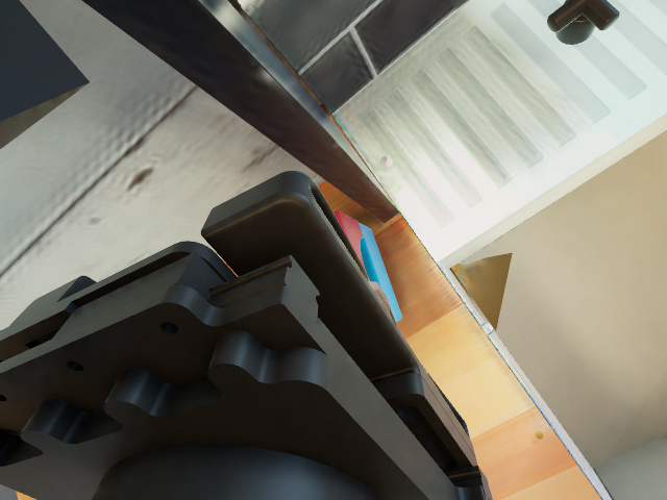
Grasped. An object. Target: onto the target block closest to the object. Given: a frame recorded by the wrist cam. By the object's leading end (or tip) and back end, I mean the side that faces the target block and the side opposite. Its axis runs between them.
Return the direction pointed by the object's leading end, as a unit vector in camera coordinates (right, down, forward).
[0.38, 0.10, 0.92]
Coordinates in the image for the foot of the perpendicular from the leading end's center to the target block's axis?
(347, 280)
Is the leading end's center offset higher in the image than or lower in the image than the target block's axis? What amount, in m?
0.0022 m lower
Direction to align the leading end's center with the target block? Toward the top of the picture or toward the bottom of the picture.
up
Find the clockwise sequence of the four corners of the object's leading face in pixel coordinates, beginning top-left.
(309, 242), (358, 220), (398, 331), (344, 349)
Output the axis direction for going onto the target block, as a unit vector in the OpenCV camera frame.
[0.36, 0.09, 0.93]
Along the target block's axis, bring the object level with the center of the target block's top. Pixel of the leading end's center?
(352, 284)
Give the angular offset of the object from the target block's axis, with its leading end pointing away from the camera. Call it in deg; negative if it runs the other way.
-1
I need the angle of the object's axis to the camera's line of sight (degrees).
19
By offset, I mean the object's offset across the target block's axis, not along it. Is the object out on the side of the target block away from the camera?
No
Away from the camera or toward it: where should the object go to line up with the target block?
Away from it
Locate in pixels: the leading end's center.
(351, 284)
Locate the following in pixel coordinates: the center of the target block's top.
(348, 280)
